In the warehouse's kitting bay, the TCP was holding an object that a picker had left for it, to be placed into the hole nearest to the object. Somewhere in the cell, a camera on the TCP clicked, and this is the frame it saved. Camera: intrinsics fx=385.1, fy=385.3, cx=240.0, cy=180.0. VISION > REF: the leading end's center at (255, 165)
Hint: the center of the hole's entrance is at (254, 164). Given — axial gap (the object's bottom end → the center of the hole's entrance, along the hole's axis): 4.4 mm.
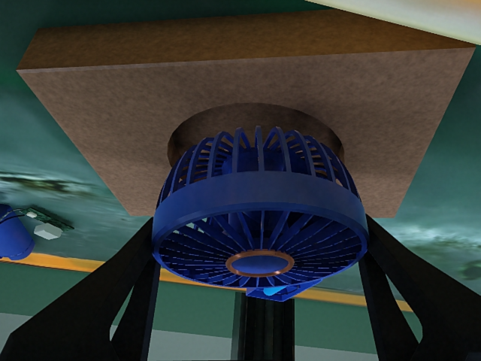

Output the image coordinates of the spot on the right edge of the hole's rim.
(342, 168)

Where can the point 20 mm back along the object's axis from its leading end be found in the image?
(257, 203)

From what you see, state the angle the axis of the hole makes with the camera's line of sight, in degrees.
56

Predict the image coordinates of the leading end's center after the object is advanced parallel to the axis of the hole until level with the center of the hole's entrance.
(256, 158)

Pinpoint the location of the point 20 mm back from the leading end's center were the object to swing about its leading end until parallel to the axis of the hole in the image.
(253, 204)

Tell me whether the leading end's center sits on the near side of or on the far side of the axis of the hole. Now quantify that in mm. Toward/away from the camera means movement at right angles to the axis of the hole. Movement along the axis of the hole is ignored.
5 mm to the near side

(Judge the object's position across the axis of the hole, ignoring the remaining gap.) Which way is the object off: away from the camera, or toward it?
toward

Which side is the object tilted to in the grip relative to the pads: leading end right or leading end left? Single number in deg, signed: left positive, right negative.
0

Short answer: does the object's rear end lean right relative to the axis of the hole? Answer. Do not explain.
yes

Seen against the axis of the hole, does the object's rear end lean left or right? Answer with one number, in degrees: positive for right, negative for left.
5

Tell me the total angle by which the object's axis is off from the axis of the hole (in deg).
5
